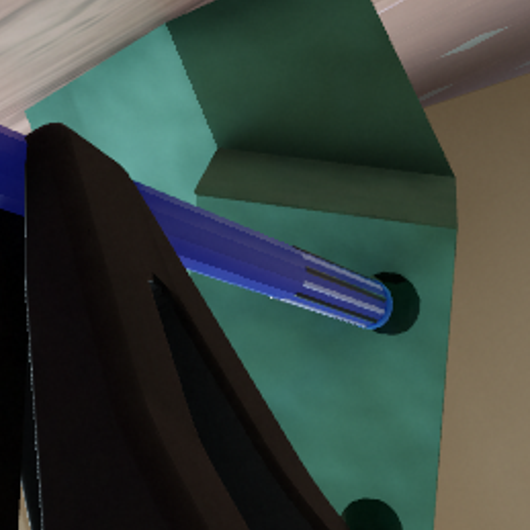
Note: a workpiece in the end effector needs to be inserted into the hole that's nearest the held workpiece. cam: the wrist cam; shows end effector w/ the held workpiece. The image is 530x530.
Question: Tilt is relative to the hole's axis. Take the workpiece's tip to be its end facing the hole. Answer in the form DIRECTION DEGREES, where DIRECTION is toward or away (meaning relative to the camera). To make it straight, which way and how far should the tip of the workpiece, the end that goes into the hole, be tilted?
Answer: toward 24.7

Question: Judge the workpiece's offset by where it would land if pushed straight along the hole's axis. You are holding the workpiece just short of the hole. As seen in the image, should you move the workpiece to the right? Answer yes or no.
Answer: Yes

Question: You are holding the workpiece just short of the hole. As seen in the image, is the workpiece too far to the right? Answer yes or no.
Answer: No

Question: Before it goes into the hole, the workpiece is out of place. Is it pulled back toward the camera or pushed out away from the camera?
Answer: Pulled back

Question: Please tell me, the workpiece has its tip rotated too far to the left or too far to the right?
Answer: Too far to the right.

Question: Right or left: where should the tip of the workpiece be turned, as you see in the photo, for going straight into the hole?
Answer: left

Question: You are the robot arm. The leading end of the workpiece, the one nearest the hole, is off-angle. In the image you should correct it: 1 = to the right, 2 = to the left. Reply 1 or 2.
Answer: 2
